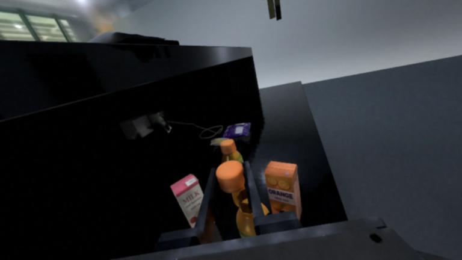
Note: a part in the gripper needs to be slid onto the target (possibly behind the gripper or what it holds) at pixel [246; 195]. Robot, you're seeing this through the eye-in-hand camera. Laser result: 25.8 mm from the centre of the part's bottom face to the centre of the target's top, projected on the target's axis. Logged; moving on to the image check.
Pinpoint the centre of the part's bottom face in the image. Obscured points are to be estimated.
(233, 181)
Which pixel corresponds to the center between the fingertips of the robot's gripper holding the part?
(231, 172)
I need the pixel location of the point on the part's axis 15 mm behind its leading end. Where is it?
(229, 171)
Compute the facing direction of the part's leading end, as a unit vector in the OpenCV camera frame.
[0.25, 0.87, 0.43]
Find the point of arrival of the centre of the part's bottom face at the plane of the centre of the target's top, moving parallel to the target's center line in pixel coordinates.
(238, 198)
